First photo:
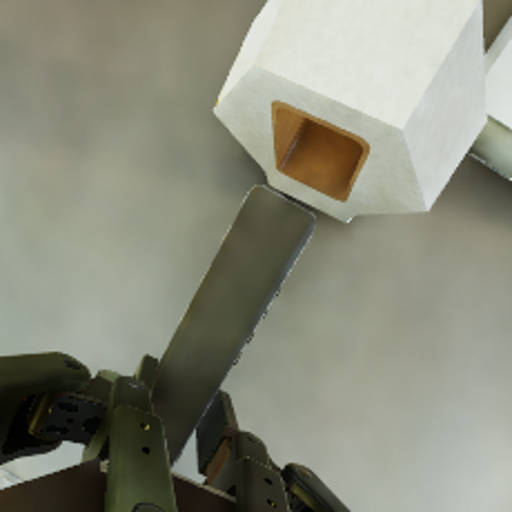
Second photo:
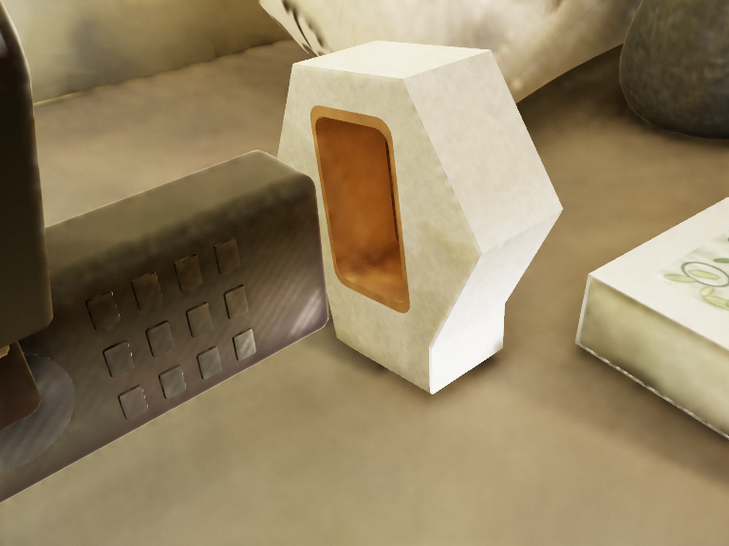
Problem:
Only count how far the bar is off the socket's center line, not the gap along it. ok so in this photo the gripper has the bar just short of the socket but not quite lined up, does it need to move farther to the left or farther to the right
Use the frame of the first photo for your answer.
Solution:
farther to the right
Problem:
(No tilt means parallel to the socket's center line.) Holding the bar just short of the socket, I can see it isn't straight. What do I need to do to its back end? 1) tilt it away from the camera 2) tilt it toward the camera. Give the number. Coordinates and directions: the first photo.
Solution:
2
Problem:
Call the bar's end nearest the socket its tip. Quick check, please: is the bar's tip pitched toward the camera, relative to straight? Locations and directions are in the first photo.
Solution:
Yes
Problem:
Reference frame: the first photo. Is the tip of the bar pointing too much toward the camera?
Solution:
Yes
